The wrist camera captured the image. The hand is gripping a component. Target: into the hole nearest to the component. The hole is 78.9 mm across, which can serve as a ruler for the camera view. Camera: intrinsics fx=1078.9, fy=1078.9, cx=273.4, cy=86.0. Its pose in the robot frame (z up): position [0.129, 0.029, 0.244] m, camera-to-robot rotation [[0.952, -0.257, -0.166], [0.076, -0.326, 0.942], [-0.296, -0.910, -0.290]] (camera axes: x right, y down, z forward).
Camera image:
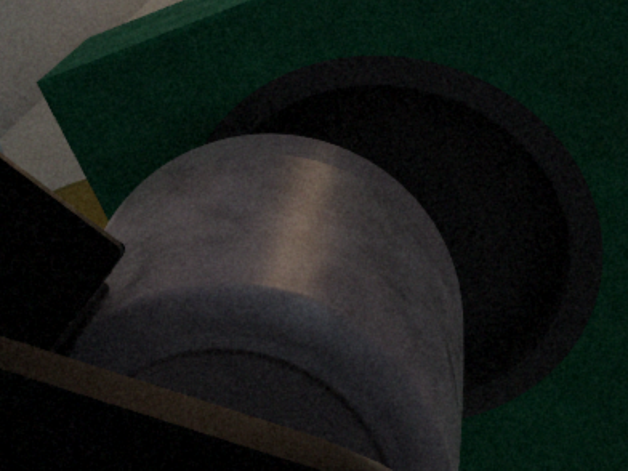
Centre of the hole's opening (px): (383, 252)
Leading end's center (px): (270, 321)
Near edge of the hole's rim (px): (437, 93)
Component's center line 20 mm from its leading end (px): (263, 353)
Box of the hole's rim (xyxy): [209, 86, 569, 401]
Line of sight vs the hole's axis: 31°
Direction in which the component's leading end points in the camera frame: [0.06, -0.07, 1.00]
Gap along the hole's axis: 27.8 mm
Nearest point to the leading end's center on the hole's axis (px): (366, 323)
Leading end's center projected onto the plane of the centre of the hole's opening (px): (297, 251)
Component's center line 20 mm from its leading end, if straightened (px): (246, 382)
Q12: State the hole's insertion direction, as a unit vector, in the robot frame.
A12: [0.15, 0.99, 0.00]
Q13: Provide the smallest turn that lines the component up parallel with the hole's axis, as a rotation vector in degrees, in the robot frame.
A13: [14, -2, -13]
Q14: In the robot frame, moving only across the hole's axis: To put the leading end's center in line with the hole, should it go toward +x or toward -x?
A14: +x
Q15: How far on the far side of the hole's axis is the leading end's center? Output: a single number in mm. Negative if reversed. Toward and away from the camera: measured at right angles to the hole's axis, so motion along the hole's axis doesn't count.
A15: 6.9
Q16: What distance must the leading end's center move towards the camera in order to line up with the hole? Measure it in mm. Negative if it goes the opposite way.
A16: 6.9
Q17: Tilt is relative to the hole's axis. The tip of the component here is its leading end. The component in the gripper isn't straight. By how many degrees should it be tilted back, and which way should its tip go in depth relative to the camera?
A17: 19°, tip toward the camera
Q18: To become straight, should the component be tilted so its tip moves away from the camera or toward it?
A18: It should be tilted so its tip moves toward the camera.
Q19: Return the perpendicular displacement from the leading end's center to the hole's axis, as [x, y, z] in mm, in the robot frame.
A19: [18.7, -2.8, -3.6]
